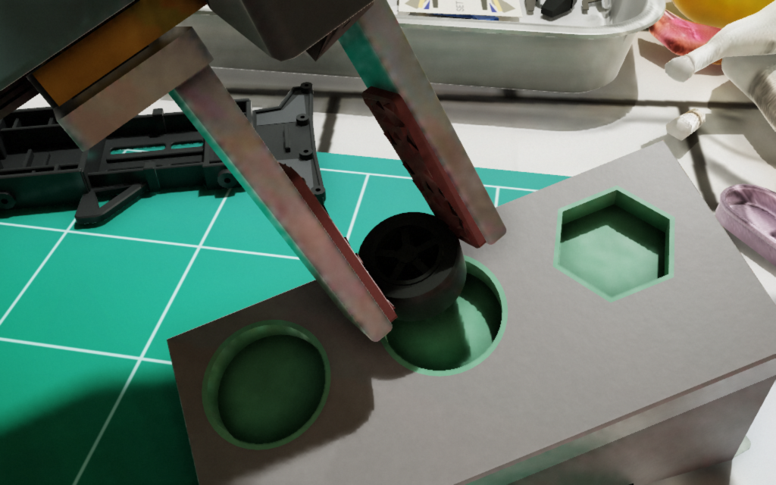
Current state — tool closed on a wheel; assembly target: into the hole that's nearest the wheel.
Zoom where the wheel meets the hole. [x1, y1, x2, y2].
[270, 160, 540, 430]
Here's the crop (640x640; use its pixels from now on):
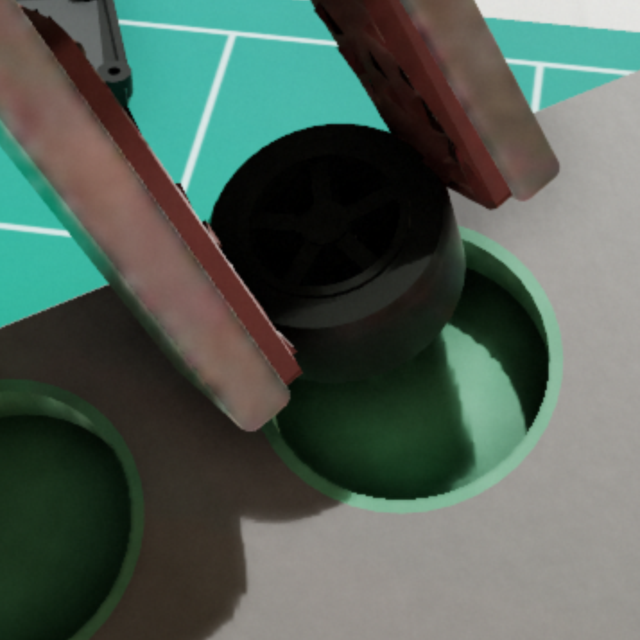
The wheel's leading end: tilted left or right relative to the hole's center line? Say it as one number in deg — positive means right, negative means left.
2
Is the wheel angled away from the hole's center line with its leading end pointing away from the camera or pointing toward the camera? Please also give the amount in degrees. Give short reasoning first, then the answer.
If it were straight, the wheel would be seen about 26° from end-on
It's seen about 32° from end-on
Its back end leans 32 - 26 = 6° away from the camera, so its leading end points toward the camera
Answer: toward, 6 deg
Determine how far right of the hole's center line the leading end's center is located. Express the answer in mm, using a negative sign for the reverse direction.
-3.1
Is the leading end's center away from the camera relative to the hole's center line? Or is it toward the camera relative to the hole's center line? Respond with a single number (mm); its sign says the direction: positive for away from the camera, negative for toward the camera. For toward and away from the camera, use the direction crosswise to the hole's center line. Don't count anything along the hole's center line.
8.9
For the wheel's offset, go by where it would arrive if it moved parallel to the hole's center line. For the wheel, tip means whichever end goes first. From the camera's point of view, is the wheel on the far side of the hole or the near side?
The far side
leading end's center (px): (347, 279)
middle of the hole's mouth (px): (403, 360)
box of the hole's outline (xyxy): [262, 230, 548, 499]
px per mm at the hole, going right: 10.0
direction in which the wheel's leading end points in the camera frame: [0.23, 0.53, 0.81]
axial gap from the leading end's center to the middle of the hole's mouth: 3.0 mm
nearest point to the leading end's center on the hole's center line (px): (400, 348)
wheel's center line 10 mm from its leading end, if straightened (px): (333, 236)
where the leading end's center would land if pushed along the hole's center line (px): (351, 291)
